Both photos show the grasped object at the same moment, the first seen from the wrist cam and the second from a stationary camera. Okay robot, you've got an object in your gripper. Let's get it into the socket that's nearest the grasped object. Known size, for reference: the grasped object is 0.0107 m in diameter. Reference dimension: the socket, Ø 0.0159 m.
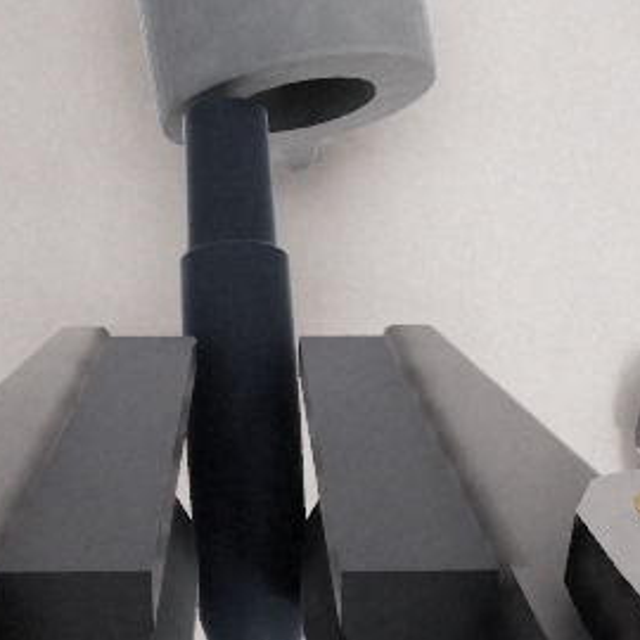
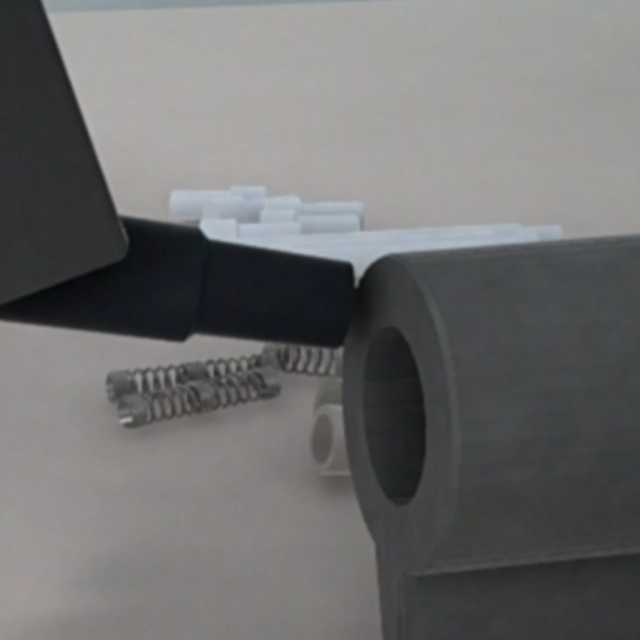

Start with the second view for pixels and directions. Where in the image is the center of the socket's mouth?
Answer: (393, 415)
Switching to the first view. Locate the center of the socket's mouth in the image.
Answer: (298, 106)
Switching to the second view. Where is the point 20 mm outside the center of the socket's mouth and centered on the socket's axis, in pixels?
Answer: (173, 436)
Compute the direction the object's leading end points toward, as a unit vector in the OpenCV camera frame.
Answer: [0.99, 0.12, 0.11]
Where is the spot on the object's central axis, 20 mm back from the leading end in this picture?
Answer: (123, 275)
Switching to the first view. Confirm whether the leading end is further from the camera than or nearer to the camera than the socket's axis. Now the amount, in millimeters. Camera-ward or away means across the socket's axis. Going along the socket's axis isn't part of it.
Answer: Nearer, 8.7 mm
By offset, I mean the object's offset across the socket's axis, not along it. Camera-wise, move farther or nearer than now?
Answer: Farther
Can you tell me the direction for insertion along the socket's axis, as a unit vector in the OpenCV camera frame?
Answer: [-0.18, -0.98, -0.10]
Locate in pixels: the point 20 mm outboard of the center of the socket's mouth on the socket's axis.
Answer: (332, 306)
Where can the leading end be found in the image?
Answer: (225, 118)
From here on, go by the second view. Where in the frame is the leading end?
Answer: (342, 305)
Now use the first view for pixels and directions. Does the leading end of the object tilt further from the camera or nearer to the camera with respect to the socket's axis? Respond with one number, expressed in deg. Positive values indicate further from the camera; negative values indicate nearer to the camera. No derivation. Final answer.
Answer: 11
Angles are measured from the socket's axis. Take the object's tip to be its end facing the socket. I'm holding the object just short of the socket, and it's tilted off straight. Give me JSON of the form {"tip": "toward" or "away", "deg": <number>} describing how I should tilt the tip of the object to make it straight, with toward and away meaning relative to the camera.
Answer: {"tip": "toward", "deg": 11}
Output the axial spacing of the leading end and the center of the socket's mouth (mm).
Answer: 2.2 mm
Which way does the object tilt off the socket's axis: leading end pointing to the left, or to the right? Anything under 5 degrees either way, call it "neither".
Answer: Right
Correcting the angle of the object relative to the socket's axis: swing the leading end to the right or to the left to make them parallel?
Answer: Left
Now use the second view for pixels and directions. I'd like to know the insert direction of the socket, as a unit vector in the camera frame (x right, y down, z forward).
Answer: [0.98, -0.10, 0.16]
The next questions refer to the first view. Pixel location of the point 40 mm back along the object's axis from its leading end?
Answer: (249, 539)
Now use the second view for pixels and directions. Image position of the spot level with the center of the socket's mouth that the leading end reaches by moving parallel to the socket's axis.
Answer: (366, 303)
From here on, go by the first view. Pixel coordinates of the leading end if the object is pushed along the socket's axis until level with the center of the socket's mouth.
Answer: (221, 94)
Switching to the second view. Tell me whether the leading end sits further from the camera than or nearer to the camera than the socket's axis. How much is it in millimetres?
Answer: Further, 5.1 mm
